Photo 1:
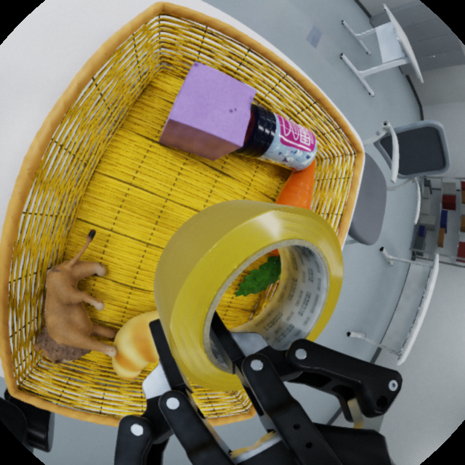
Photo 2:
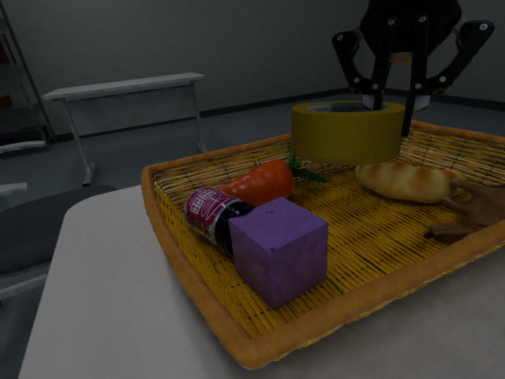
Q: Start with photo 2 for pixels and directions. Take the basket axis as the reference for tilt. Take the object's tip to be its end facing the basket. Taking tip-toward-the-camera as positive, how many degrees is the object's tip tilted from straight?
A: 5 degrees
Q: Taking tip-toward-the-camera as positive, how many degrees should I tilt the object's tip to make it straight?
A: -5 degrees
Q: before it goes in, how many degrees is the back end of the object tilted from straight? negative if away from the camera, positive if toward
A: -5°
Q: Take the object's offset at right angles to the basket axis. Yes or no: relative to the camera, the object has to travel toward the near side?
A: Yes
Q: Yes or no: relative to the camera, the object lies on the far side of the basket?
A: Yes
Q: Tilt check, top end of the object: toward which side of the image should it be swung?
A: Left
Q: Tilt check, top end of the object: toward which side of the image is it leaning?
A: Right
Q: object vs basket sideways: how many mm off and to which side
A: 4.7 mm, left
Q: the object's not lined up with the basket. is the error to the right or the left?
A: to the left
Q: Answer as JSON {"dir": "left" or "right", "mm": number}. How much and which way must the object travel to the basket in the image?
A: {"dir": "right", "mm": 4.7}
